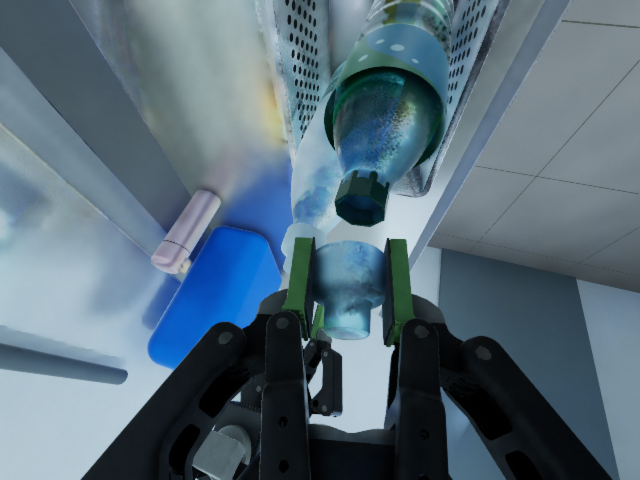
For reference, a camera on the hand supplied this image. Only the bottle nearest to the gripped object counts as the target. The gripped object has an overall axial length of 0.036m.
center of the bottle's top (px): [359, 211]
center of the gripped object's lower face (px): [349, 258]
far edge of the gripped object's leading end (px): [344, 273]
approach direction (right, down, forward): [0.27, -0.82, 0.51]
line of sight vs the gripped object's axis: 61°
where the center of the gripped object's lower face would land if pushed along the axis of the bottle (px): [362, 206]
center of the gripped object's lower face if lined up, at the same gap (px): [346, 261]

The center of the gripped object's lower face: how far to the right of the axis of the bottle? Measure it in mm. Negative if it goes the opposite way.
1.0

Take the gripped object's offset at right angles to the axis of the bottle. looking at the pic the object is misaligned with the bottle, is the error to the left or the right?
to the right

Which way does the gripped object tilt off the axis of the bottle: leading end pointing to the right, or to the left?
left

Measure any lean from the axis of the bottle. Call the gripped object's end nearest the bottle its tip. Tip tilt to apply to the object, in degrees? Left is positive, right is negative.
-11°

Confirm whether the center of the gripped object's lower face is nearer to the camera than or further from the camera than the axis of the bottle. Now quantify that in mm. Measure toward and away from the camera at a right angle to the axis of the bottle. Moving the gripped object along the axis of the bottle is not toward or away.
nearer, 4.1 mm

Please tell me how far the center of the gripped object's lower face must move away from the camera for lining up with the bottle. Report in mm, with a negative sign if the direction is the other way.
4.1
